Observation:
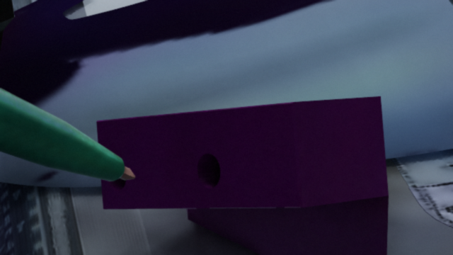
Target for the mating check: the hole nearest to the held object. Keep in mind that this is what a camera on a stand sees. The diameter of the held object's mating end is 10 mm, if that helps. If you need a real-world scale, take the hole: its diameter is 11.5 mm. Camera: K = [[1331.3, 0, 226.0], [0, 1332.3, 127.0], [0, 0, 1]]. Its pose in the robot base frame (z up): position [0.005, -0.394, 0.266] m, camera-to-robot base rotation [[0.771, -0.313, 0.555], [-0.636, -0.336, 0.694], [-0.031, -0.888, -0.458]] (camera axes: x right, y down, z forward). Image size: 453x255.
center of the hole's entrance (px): (208,171)
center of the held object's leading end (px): (133,177)
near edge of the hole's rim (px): (220,169)
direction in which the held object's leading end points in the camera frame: [0.60, 0.30, 0.74]
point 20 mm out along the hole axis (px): (161,176)
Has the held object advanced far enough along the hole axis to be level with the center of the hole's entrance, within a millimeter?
no
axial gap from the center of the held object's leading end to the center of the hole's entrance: 32.9 mm
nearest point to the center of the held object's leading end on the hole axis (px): (128,179)
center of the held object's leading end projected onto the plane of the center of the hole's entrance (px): (214,168)
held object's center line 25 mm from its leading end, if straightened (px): (67,184)
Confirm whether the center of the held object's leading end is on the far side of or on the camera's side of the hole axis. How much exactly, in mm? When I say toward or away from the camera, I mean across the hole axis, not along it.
2.8 mm to the camera's side
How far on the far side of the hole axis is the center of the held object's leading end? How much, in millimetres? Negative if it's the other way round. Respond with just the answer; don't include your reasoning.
-2.8
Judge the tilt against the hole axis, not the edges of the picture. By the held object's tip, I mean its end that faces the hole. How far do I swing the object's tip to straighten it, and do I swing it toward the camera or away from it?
12°, toward the camera
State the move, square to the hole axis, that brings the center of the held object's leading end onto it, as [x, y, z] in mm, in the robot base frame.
[-0.5, 2.3, -1.6]
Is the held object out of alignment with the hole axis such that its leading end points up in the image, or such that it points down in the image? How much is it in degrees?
20° down
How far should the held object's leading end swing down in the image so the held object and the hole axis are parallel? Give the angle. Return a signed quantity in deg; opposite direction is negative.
-20
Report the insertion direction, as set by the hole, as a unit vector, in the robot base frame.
[0.96, 0.00, -0.27]
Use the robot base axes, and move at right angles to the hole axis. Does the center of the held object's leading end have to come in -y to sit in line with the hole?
no
